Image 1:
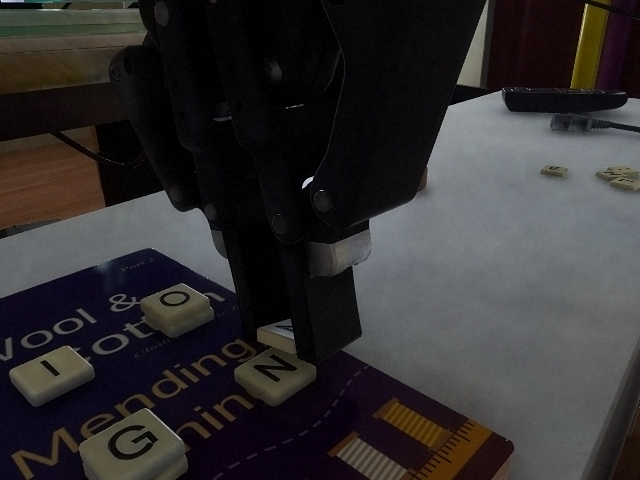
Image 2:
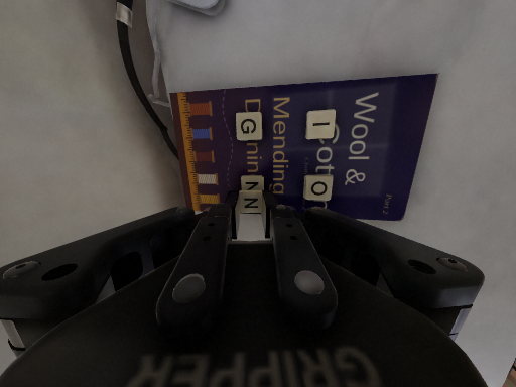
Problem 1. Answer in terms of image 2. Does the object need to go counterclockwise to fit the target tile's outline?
Yes

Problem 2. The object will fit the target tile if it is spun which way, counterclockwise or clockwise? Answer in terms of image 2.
counterclockwise

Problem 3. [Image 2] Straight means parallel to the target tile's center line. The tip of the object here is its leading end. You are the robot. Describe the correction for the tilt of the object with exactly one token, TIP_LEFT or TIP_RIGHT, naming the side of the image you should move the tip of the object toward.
TIP_RIGHT

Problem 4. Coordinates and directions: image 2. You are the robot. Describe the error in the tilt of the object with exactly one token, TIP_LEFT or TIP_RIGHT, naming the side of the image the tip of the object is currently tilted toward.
TIP_LEFT

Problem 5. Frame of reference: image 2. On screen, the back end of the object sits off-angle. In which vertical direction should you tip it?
Up

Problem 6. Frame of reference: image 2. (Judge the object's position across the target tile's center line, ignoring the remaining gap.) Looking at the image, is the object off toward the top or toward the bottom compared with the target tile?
It's off toward the bottom of the image.

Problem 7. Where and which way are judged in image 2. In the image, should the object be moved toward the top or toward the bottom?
Top
